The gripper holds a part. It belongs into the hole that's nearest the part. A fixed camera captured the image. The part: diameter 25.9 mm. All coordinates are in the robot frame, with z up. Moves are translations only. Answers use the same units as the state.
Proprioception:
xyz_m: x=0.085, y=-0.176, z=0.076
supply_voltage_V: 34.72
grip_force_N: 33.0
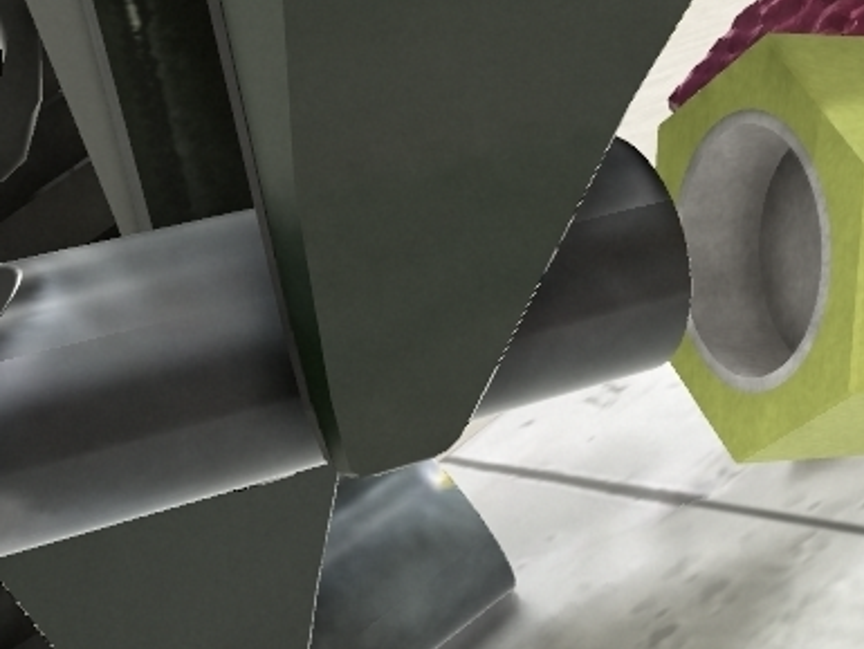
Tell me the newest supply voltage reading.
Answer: 34.72 V
